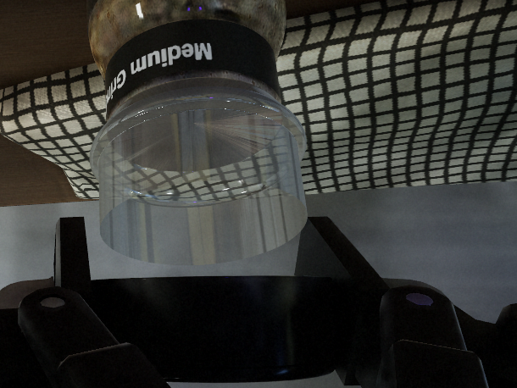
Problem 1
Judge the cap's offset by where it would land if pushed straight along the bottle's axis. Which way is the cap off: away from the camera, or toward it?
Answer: toward
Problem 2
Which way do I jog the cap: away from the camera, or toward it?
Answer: away
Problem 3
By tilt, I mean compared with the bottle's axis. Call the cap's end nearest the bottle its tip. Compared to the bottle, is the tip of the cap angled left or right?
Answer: Right.
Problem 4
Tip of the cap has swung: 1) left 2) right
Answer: 2
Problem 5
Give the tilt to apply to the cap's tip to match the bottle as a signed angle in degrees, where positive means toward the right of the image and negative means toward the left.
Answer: -3°
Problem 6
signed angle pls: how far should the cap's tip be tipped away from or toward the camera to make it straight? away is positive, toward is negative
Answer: +18°
